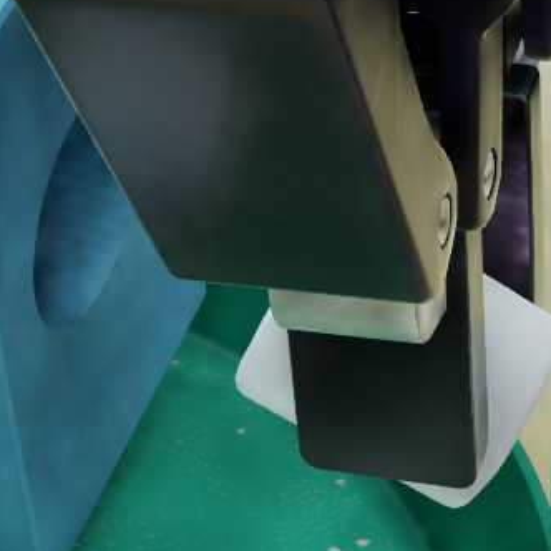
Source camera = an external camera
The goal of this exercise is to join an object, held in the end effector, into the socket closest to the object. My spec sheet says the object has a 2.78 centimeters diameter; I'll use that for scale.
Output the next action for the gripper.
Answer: Swing the object's rear end 15 deg up in the image and 16 deg towards the camera, pivoting on its leading end. Shift the object 3 mm up in the image and 8 mm towards the camera. Then slide it straight in.
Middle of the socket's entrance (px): (90, 205)
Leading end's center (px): (284, 286)
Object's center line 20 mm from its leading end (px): (425, 368)
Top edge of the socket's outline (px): (124, 79)
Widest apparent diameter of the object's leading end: 225 px
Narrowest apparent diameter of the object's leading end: 7 px
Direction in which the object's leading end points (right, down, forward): [-0.86, -0.50, -0.06]
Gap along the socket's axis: 24 mm
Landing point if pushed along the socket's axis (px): (103, 237)
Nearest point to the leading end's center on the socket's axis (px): (276, 255)
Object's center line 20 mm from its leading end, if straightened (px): (440, 329)
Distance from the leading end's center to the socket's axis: 8 mm
